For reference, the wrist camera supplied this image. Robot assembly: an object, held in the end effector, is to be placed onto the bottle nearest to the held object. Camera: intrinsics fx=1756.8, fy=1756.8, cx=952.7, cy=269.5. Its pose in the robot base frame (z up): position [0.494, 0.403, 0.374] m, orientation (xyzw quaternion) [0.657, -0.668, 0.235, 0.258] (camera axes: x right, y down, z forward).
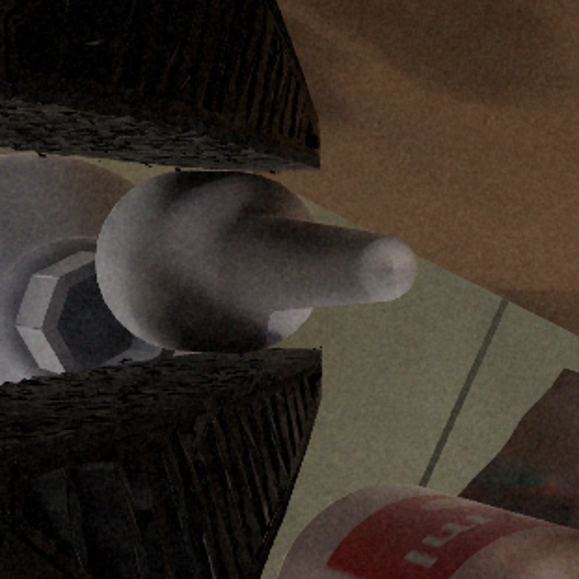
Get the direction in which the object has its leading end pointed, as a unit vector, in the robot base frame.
[0.00, 0.13, -0.99]
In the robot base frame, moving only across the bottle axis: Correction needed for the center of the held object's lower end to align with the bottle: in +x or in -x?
-x
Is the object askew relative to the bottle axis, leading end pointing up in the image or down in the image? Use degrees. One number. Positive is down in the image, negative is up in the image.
1.3
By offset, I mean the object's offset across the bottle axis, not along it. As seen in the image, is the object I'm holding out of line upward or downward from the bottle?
upward
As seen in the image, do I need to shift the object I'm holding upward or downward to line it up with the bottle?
downward
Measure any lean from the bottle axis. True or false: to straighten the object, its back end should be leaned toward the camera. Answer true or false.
true
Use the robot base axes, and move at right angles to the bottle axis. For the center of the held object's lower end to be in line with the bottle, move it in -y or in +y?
+y
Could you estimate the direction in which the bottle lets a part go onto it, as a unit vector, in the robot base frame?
[0.00, 0.00, -1.00]
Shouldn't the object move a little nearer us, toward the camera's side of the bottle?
Yes
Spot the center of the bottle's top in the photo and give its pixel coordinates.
(115, 321)
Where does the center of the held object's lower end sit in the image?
(183, 260)
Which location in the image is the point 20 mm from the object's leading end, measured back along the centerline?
(274, 263)
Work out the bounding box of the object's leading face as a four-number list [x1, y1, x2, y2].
[90, 171, 269, 350]
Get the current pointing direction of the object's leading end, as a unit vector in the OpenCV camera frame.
[-0.75, -0.02, 0.66]
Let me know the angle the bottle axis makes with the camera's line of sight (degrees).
15.7
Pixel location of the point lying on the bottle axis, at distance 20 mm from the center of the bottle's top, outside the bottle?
(174, 330)
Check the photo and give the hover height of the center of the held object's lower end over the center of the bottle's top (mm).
5.7
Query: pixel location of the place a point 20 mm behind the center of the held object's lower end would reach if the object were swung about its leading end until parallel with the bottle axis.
(248, 265)
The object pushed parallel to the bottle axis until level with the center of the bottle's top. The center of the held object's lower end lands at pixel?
(166, 259)
